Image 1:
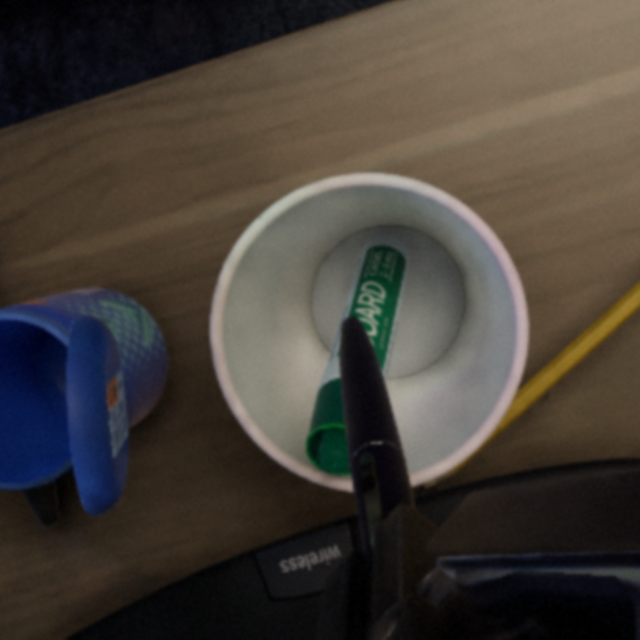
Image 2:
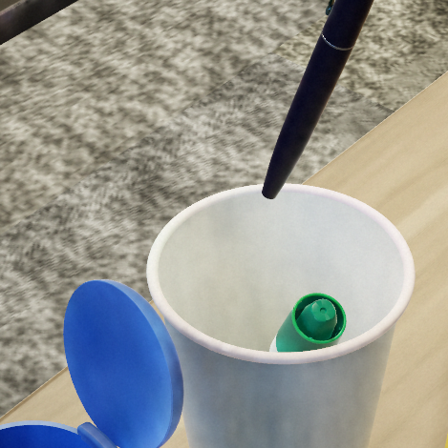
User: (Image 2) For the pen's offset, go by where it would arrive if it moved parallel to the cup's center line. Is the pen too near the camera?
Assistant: No
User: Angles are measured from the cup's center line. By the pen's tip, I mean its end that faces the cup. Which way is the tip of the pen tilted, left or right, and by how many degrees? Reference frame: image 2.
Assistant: Left, 16 degrees
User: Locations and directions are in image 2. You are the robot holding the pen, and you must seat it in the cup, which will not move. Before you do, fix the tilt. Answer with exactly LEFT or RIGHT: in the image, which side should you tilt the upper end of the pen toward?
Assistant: LEFT
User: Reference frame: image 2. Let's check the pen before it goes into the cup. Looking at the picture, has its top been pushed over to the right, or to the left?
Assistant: Right
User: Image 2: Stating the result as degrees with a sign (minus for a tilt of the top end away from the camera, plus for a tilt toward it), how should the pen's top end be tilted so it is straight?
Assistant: -8°
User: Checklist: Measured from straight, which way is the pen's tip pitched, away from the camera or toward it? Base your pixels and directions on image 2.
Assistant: The tip is pitched 8° away from the camera.
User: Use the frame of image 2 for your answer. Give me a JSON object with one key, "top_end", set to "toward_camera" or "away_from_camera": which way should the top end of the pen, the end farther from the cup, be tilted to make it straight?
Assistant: {"top_end": "away_from_camera"}
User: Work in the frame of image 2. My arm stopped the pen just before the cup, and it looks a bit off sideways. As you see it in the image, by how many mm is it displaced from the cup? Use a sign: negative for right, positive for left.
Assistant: +4.8 mm
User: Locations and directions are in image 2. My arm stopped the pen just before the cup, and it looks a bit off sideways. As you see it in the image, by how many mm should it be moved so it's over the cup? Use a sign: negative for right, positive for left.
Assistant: -4.8 mm
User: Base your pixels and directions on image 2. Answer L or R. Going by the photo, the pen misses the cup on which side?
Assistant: L
